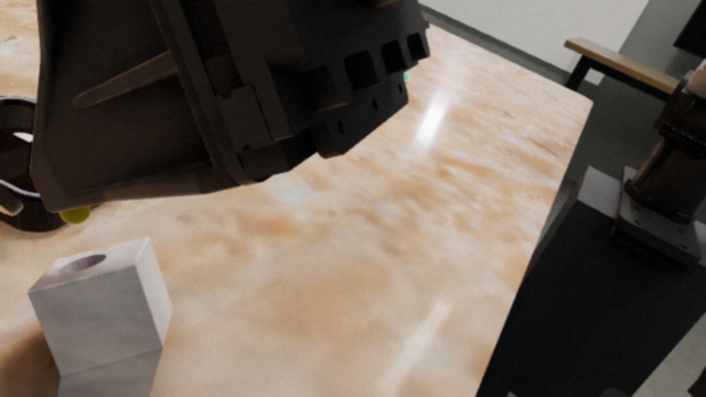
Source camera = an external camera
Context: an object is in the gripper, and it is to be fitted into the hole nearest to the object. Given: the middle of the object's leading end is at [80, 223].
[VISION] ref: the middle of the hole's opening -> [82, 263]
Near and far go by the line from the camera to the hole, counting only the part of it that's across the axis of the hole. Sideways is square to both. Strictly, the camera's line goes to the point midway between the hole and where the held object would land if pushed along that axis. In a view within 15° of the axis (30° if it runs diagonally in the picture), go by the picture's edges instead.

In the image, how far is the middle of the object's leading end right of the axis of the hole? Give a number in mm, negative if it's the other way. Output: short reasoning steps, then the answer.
Leading end at [80, 223], hole at [82, 263]
Gap along the axis ≈ 13.2 mm
Pushed straight in, it lands at [95, 266]
Its miss has a component of 11.2 px right
Scale that way ≈ 3.85 px/mm
Offset = 11.2 / 3.85 = 2.9 mm
So: 2.9

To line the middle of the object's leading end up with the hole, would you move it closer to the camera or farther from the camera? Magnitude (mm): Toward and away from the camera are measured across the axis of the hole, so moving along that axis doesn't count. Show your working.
Leading end at [80, 223], hole at [82, 263]
Gap along the axis ≈ 13.2 mm
Pushed straight in, it lands at [95, 266]
Its miss has a component of 6.3 px closer to the camera
Scale that way ≈ 0.9 px/mm
Offset = 6.3 / 0.9 = 7.0 mm
So: 7.0 mm farther
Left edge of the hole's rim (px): [58, 271]
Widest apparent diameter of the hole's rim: 50 px
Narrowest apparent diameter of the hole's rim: 11 px
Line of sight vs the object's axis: 78°
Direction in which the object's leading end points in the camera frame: [0.21, 0.93, 0.29]
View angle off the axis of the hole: 75°
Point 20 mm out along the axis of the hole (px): [59, 199]
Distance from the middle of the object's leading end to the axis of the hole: 7.6 mm
